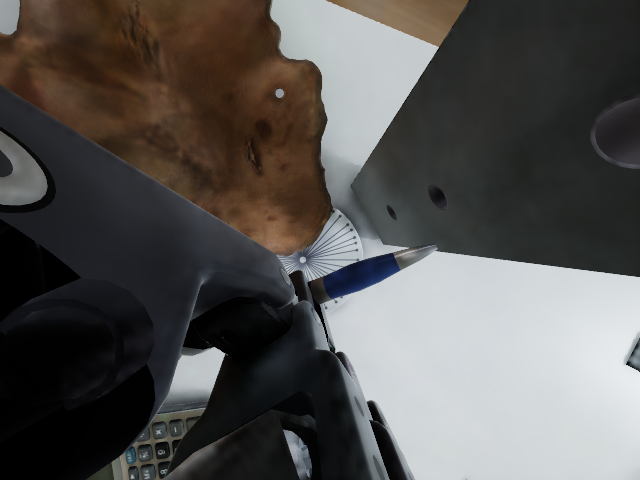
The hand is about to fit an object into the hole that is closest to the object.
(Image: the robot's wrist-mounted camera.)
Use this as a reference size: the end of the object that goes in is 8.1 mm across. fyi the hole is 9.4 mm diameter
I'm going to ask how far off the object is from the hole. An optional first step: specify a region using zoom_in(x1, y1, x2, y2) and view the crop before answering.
zoom_in(350, 150, 530, 330)
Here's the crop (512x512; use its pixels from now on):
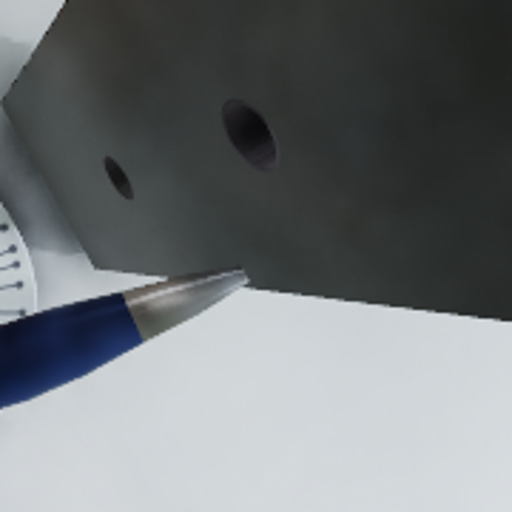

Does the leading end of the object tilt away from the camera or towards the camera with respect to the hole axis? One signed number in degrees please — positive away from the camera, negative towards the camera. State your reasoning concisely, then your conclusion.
If it were straight, the object would be seen about 68° from end-on
It's seen about 84° from end-on
Its back end leans 84 - 68 = 16° away from the camera, so its leading end points towards the camera
Final answer: -16

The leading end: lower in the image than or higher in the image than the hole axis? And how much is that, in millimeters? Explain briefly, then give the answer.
Leading end at (244, 274), hole at (249, 135)
Gap along the axis ≈ 9.3 mm
Pushed straight in, it lands at (306, 238)
Its miss has a component of 118.0 px down in the image
Scale that way ≈ 7.85 px/mm
Offset = 118.0 / 7.85 = 15.0 mm
Final answer: 15.0 mm lower

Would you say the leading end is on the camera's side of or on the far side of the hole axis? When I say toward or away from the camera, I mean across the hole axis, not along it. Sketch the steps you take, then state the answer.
Leading end at (244, 274), hole at (249, 135)
Gap along the axis ≈ 9.3 mm
Pushed straight in, it lands at (306, 238)
Its miss has a component of 12.7 px away from the camera
Scale that way ≈ 3.91 px/mm
Offset = 12.7 / 3.91 = 3.2 mm
Final answer: far side

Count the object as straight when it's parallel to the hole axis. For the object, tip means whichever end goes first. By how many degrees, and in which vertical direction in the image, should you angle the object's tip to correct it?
8° up

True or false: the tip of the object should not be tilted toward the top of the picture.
False

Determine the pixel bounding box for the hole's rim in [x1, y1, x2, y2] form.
[224, 103, 275, 167]

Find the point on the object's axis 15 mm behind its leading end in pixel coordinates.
(133, 316)

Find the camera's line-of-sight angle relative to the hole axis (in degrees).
63

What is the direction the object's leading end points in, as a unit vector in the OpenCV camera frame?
[0.87, -0.40, -0.29]

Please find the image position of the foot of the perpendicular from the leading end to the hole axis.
(187, 171)
